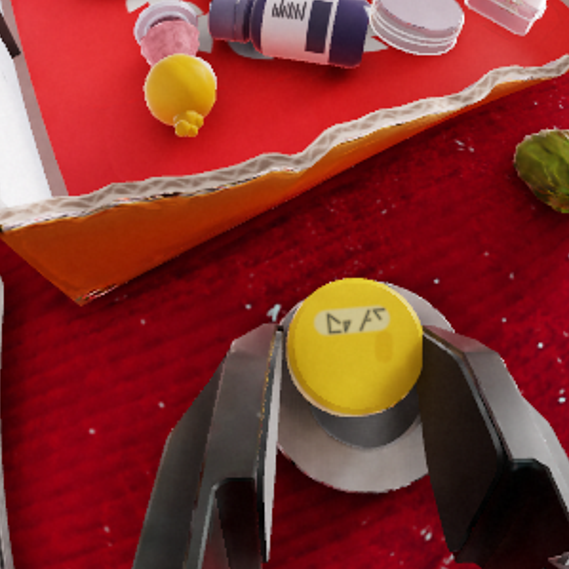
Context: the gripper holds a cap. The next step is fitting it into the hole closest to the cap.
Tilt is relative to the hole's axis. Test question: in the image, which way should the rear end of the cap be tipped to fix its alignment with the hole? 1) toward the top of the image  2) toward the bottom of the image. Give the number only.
1

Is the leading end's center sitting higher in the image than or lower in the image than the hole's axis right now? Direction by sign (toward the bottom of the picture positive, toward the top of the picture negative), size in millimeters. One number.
-7

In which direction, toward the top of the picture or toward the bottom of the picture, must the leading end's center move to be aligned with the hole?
down

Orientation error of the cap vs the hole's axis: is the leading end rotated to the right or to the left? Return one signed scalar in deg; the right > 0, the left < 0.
+3.1

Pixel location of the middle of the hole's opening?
(370, 383)

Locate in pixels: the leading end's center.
(351, 352)

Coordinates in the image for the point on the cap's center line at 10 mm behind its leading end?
(356, 345)

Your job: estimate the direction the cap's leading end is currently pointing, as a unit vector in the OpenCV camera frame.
[-0.03, 0.28, 0.96]

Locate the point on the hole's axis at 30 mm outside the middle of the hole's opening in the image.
(405, 361)

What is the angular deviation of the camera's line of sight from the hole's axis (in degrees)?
14.4

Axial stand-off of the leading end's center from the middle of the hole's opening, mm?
Unclear when looking along the axis: probably 0 to 9 mm. A side view would settle it.

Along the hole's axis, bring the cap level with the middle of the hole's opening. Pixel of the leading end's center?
(349, 354)

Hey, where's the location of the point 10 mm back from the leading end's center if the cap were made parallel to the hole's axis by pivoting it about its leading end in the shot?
(359, 343)
